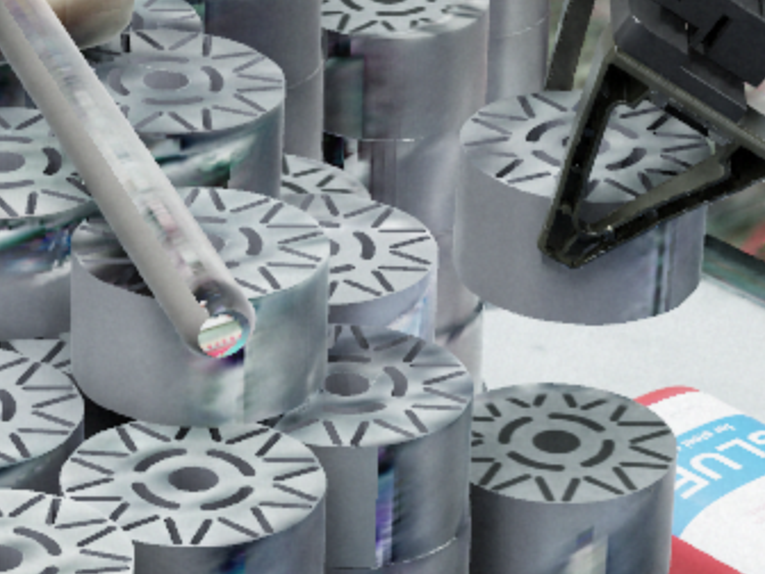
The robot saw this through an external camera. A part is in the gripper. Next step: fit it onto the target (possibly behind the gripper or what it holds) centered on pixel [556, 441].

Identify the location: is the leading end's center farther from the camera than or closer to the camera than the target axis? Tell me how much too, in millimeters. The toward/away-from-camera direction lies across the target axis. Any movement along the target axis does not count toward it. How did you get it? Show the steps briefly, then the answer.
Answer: Leading end at [576, 266], target at [556, 441]
Gap along the axis ≈ 60.3 mm
Pushed straight on, it lands at [567, 441]
Its miss has a component of 1.1 px farther from the camera
Scale that way ≈ 1.61 px/mm
Offset = 1.1 / 1.61 = 0.7 mm
Final answer: 0.7 mm farther

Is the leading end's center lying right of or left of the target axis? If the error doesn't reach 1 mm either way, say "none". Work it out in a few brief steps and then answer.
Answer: Leading end at [576, 266], target at [556, 441]
Gap along the axis ≈ 60.3 mm
Pushed straight on, it lands at [567, 441]
Its miss has a component of 11.0 px right
Scale that way ≈ 3.27 px/mm
Offset = 11.0 / 3.27 = 3.4 mm
Final answer: right

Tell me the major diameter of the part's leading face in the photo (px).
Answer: 248

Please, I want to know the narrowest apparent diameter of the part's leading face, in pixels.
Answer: 114

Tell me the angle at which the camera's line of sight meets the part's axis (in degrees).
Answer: 63

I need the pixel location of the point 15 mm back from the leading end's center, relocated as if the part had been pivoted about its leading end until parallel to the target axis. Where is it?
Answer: [578, 221]
